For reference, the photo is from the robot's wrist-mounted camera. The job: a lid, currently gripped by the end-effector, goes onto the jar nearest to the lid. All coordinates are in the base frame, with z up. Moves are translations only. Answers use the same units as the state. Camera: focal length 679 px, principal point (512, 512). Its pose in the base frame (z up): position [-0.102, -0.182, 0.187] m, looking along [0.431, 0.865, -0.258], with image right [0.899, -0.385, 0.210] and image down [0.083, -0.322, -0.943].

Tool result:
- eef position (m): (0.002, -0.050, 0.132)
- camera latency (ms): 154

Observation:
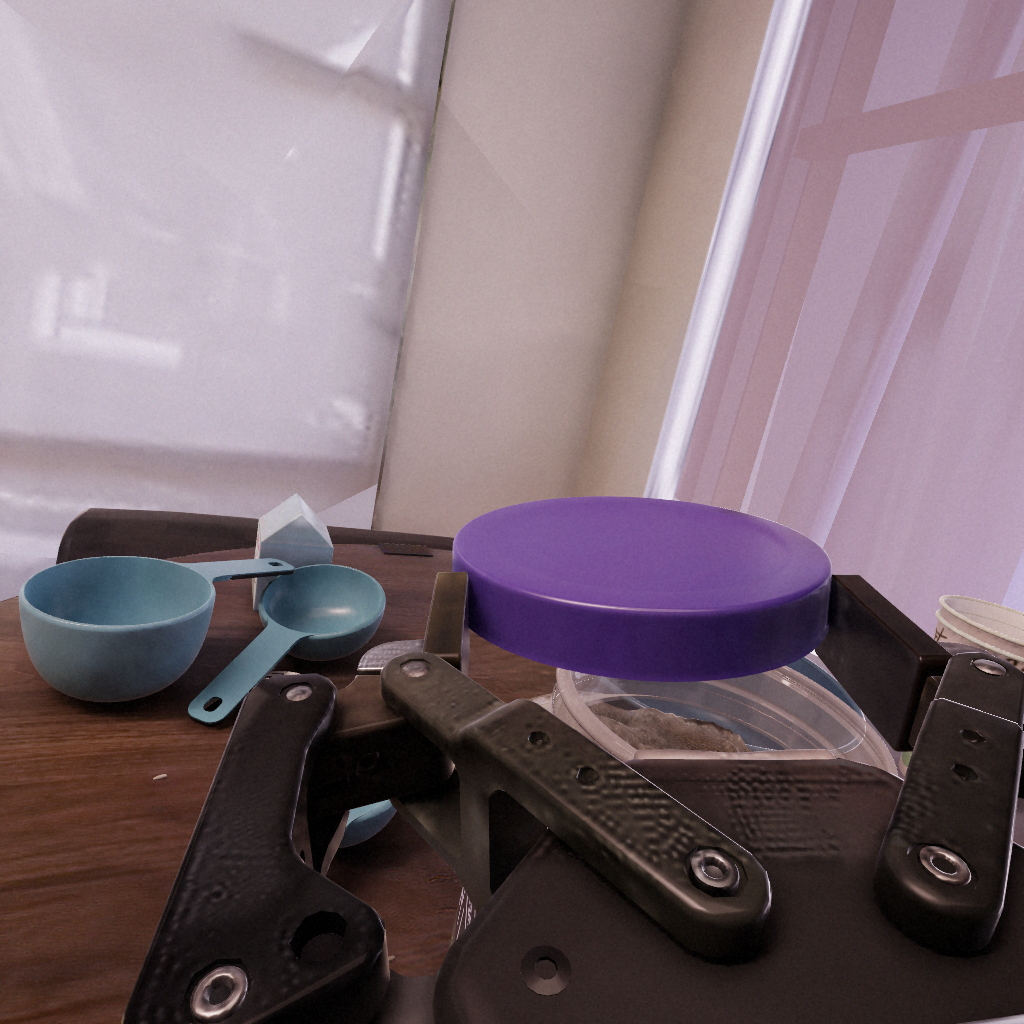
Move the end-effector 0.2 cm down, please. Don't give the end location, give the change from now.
(0.000, 0.000, -0.002)
